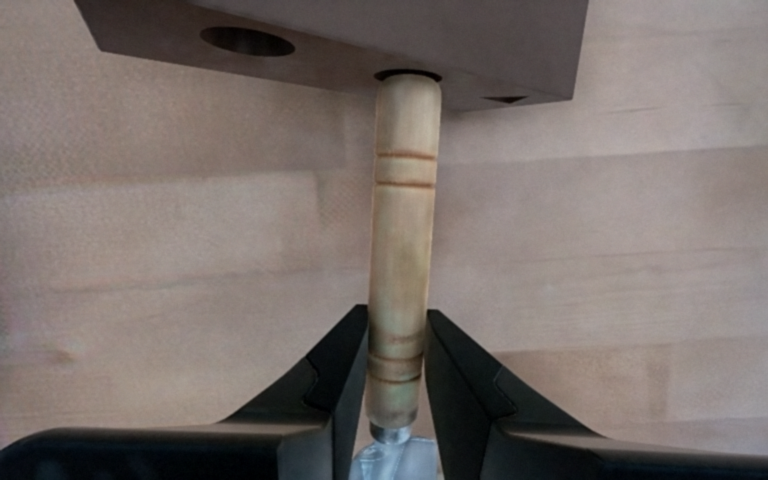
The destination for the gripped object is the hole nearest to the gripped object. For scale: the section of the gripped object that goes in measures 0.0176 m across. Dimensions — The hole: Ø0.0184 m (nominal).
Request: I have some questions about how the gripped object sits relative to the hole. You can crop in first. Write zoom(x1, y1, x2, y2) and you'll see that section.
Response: zoom(190, 30, 560, 400)
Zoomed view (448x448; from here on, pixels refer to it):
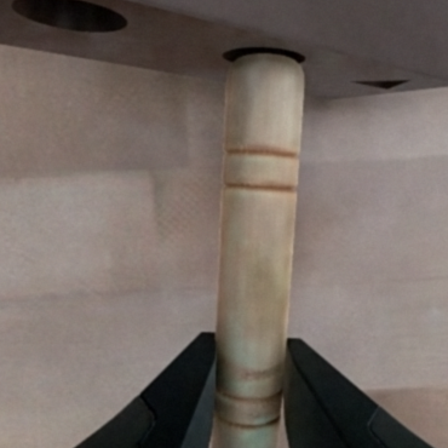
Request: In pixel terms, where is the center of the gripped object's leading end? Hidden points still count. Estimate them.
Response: (265, 60)
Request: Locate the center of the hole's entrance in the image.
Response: (263, 58)
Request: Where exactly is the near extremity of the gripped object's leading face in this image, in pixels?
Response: (266, 48)
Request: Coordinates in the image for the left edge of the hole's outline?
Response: (221, 56)
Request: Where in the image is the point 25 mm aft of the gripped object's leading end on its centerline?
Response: (260, 176)
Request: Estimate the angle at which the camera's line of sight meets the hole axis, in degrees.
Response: 78
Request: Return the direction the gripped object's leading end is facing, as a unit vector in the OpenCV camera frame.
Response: [0.04, -0.99, -0.14]
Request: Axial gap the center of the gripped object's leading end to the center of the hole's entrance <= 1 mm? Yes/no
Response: Yes
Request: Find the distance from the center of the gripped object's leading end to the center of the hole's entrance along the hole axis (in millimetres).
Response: 0.5
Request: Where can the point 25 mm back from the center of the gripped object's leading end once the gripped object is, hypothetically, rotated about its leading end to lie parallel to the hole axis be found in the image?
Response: (258, 176)
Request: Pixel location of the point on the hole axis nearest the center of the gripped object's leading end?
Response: (263, 60)
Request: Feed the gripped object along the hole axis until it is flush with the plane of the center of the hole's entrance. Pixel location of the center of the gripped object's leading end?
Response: (266, 58)
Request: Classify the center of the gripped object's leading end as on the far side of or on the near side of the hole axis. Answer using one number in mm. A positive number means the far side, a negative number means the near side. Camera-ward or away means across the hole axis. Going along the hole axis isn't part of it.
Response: 0.0
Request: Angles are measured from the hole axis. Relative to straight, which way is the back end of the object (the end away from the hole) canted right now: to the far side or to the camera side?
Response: Camera side
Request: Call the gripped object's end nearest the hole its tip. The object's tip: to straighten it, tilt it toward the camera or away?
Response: Toward, by 5°.
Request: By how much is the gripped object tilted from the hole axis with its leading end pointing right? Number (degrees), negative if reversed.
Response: -1
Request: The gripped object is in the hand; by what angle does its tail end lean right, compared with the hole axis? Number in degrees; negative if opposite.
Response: 1
